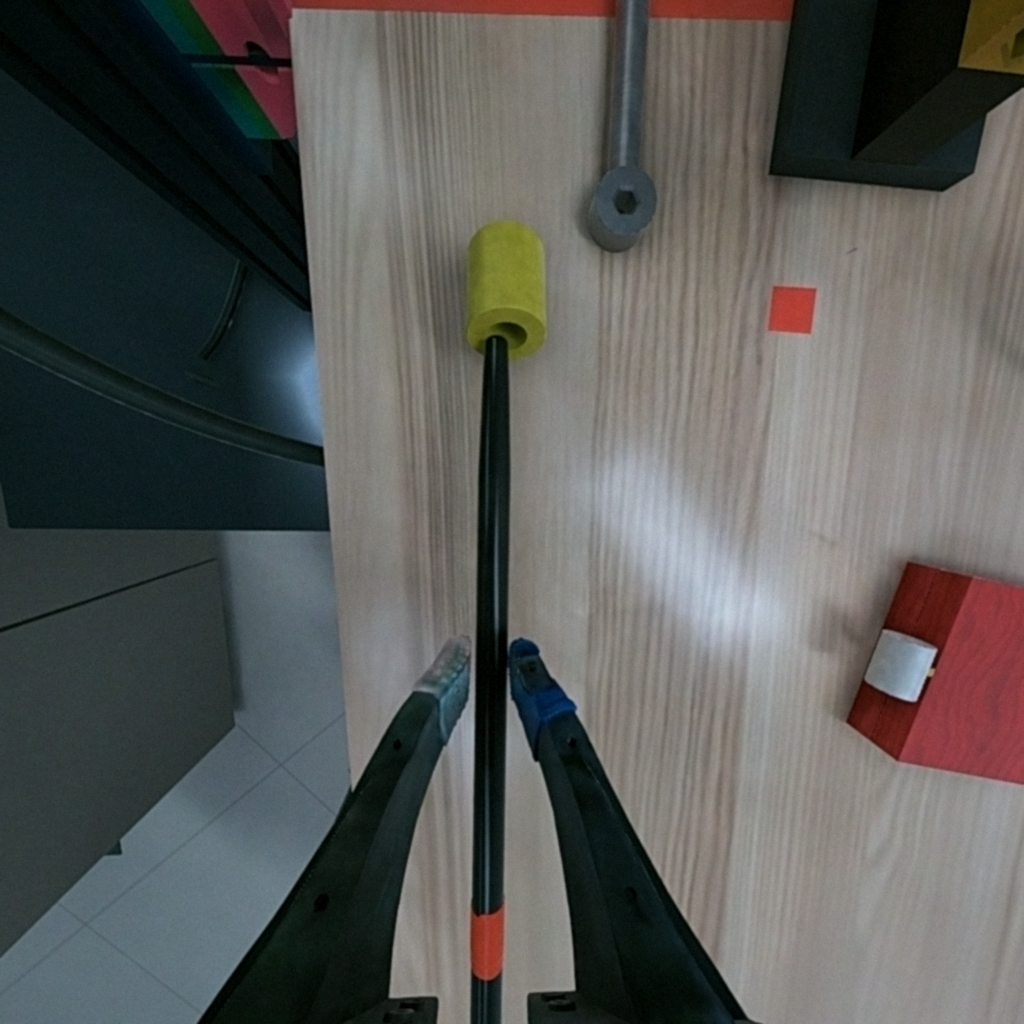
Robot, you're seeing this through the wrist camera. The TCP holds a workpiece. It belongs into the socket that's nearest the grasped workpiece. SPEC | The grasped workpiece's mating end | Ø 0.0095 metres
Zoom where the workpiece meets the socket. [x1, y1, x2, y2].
[420, 320, 560, 460]
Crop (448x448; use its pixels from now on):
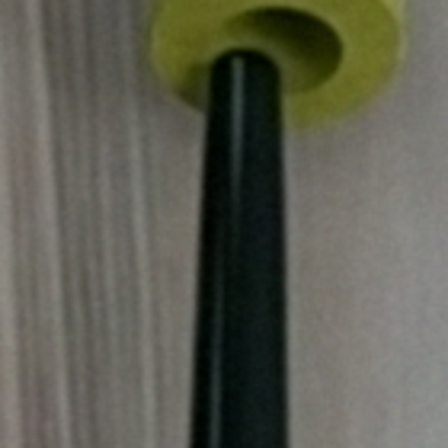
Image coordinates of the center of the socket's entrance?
(276, 54)
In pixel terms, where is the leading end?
(245, 55)
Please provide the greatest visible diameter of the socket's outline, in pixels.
135
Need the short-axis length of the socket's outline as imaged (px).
90
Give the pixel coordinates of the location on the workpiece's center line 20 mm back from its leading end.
(242, 246)
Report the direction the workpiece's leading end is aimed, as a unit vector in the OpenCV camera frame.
[0.02, -1.00, -0.03]
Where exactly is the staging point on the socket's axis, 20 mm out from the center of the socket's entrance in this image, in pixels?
(277, 229)
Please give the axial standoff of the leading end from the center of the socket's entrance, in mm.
0.3
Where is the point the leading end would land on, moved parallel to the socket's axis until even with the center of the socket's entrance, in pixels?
(245, 53)
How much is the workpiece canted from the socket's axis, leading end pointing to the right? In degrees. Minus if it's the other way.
1
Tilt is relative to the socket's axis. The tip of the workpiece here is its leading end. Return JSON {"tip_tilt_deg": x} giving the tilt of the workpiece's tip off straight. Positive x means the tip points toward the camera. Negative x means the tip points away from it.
{"tip_tilt_deg": 12}
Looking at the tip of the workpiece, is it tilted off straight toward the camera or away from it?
Toward
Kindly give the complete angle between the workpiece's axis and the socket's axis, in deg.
12
